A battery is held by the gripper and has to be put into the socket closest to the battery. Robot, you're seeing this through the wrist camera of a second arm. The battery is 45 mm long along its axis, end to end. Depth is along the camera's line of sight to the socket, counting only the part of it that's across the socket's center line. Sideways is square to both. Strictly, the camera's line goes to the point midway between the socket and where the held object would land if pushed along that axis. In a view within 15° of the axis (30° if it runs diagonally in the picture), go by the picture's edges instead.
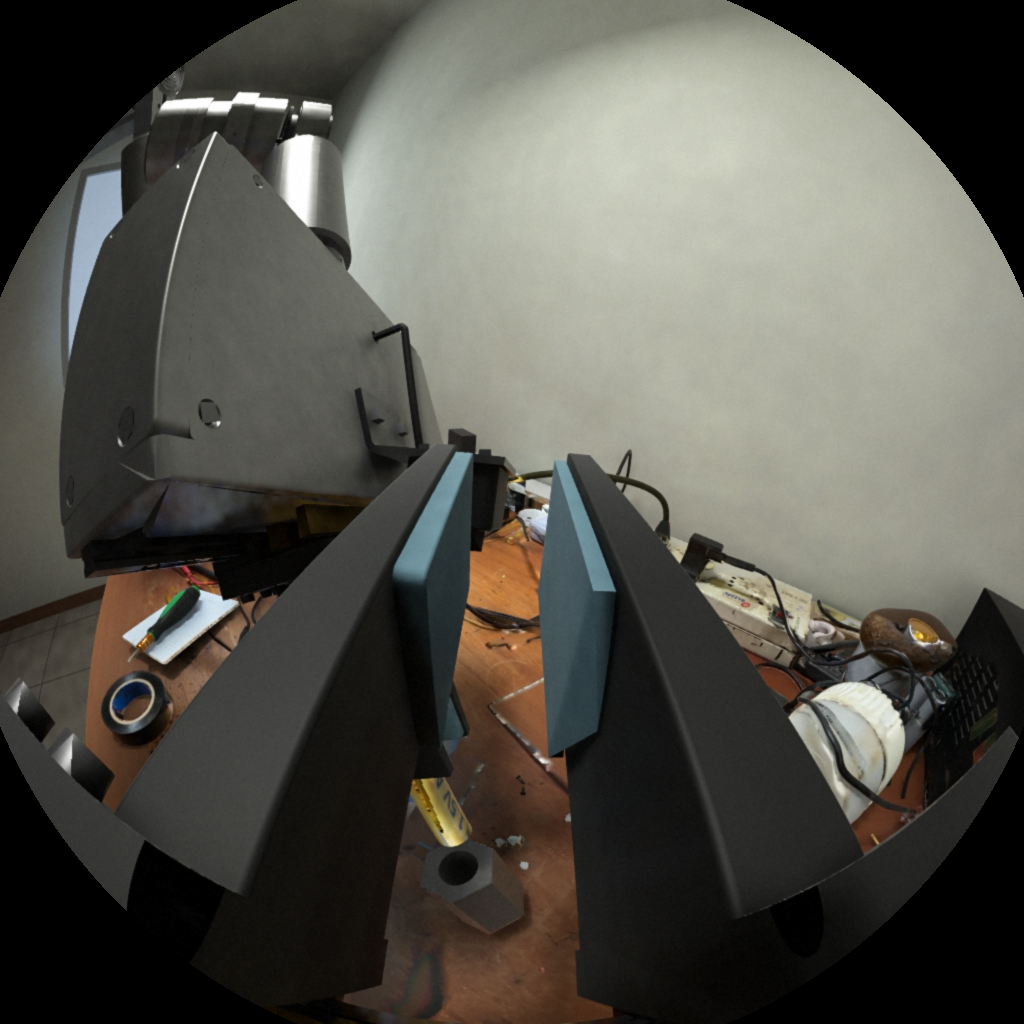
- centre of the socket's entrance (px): [456, 867]
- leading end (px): [454, 834]
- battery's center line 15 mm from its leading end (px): [438, 807]
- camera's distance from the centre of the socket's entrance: 18.4 cm
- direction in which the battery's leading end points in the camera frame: [0.31, 0.95, -0.03]
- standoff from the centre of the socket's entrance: 28.2 mm
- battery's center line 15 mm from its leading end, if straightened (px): [437, 813]
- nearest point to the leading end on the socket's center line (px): [427, 835]
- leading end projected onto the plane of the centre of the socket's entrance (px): [481, 866]
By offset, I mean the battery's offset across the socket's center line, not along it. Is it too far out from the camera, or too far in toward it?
Too far in toward the camera, 6.7 mm.
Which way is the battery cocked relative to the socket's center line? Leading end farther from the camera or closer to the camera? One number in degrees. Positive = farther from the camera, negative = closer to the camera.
-9
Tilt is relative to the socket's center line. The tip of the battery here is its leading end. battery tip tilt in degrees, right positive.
-6
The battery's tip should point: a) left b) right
b
